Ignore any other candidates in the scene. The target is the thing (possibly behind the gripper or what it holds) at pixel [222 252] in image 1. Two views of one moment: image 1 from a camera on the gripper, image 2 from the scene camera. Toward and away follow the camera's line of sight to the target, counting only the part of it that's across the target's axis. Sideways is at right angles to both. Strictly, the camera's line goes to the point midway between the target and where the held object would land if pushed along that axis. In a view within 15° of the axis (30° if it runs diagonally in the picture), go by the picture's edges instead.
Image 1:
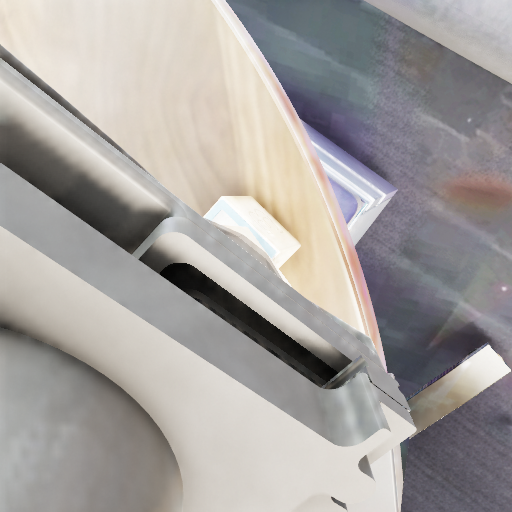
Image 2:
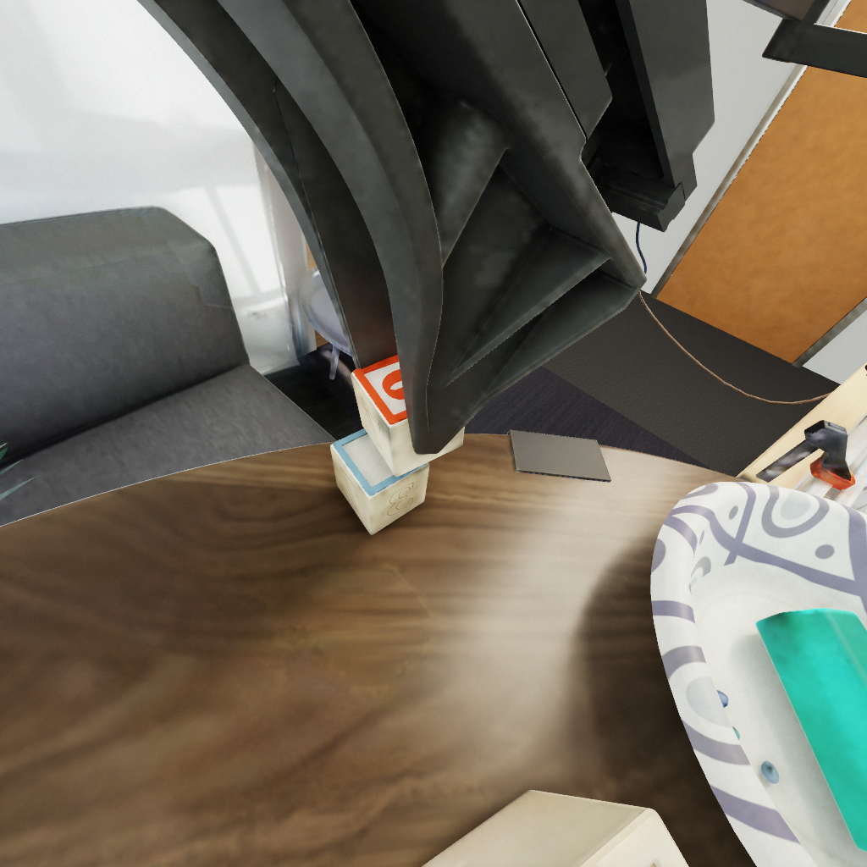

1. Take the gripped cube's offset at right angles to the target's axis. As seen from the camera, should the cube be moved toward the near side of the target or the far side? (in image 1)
far

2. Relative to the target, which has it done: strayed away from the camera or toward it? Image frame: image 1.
toward

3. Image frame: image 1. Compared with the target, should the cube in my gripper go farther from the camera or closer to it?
It should go farther from the camera.

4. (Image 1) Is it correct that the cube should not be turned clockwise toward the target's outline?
Yes

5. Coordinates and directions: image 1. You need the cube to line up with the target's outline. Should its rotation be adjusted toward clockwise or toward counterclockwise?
It should be adjusted toward counterclockwise.

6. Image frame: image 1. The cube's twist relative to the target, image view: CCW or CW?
CW

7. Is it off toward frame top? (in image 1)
No

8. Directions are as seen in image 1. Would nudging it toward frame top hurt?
No

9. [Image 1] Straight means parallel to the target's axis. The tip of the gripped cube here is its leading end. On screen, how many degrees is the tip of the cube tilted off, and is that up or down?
6°, down

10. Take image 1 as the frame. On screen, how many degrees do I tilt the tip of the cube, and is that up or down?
6°, up

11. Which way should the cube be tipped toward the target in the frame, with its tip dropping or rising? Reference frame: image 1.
rising
